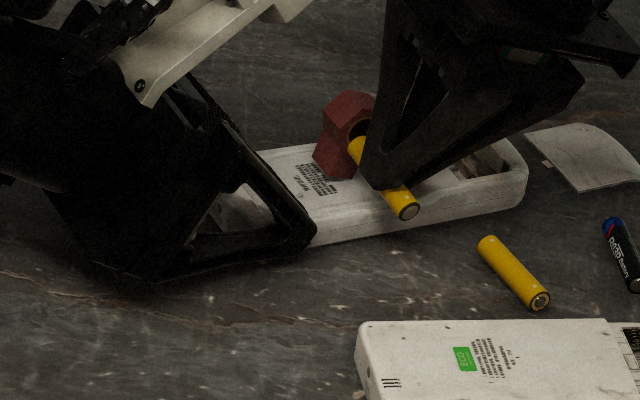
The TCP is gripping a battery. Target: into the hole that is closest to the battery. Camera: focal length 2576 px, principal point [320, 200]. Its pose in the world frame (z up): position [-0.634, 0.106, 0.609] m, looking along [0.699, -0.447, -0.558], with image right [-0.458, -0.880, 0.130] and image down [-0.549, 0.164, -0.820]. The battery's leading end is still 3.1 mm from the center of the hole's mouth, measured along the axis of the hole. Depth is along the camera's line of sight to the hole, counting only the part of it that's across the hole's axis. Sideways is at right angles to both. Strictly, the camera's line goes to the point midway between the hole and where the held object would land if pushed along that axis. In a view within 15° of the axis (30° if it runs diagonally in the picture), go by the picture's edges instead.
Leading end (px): [356, 142]
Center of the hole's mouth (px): [363, 132]
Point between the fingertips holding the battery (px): [386, 176]
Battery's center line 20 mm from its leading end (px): [380, 174]
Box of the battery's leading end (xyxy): [345, 133, 366, 151]
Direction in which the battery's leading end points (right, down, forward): [-0.50, -0.67, 0.55]
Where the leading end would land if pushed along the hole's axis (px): [352, 138]
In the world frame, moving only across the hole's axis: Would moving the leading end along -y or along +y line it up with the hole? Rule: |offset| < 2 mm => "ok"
-y
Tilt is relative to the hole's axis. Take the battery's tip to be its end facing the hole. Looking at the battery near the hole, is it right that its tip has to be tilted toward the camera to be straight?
No
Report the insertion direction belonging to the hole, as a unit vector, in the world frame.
[1.00, 0.00, 0.00]
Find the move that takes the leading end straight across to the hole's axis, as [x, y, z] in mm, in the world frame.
[0.0, -4.7, 2.1]
